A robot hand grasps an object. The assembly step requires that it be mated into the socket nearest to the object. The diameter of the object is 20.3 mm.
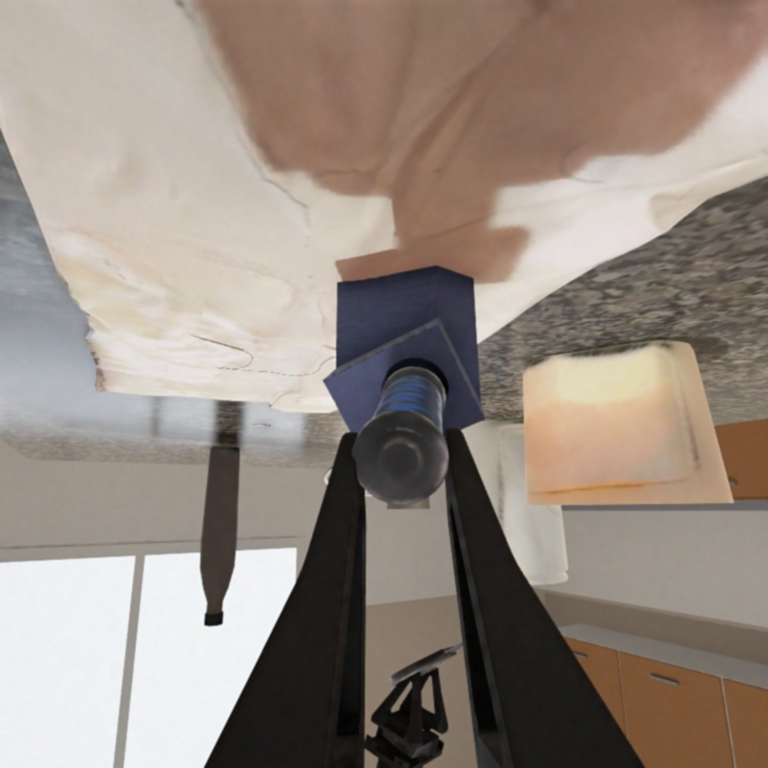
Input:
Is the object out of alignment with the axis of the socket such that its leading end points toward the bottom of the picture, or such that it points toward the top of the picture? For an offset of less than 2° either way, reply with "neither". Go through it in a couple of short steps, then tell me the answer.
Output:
Leading end at [413, 397]
50 mm back along its center line: [402, 448]
If it were straight, that would be at [399, 452]
The difference has a component of 4.0 px toward the top of the picture
At about 4.2 px/mm, that's 4.0 / 4.2 = 1.0 mm
Its tail end leans asin(1.0 / 50) = 1° that way, so its leading end points toward the bottom of the picture
Answer: neither

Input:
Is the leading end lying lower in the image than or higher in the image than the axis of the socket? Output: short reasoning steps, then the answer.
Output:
Leading end at [413, 397], socket at [414, 391]
Gap along the axis ≈ 17.1 mm
Pushed straight in, it lands at [416, 385]
Its miss has a component of 5.7 px toward the top of the picture
Scale that way ≈ 2.73 px/mm
Offset = 5.7 / 2.73 = 2.1 mm
Answer: Higher
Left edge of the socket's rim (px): [381, 390]
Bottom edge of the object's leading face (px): [413, 427]
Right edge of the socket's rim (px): [449, 392]
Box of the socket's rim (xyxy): [381, 357, 449, 423]
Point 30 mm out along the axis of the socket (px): [408, 414]
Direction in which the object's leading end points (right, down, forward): [0.11, -0.20, 0.97]
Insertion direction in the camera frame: [0.12, -0.22, 0.97]
